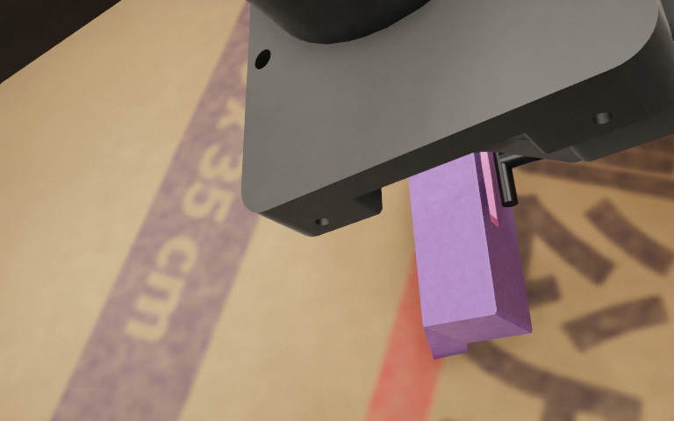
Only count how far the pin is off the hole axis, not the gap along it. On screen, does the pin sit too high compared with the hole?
Yes
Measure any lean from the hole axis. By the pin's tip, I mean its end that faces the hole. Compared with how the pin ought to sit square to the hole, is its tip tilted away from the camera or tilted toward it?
Toward it
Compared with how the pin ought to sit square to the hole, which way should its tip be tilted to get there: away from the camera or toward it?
Away from the camera
